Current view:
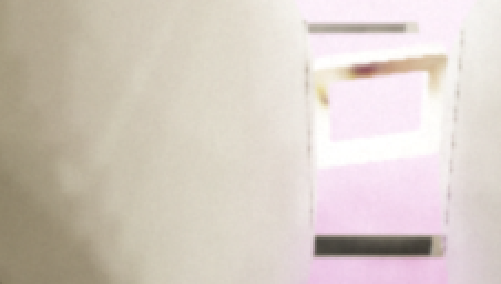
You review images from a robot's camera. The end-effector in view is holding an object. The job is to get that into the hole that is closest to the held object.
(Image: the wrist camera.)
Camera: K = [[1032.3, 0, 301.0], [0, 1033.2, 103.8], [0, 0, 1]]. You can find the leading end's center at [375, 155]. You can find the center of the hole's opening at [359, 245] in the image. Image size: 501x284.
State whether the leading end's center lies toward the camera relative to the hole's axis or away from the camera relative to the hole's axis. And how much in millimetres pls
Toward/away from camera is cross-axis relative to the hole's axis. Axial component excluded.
away, 5.6 mm

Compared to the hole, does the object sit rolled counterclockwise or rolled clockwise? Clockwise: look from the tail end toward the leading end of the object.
counterclockwise

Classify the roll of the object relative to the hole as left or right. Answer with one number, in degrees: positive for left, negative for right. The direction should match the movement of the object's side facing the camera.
-11

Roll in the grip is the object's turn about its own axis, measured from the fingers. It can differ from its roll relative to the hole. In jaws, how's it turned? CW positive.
-13°

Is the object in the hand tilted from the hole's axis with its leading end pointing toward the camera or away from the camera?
away
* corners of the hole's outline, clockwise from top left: [286, 236], [431, 237], [434, 255], [285, 254]
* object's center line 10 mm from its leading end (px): [378, 82]
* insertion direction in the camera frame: [0.02, 0.86, 0.51]
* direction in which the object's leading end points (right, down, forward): [0.03, 0.74, 0.67]

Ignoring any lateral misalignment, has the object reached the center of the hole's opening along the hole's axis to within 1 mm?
no
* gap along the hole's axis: 7.5 mm
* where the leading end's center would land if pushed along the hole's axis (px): [374, 213]
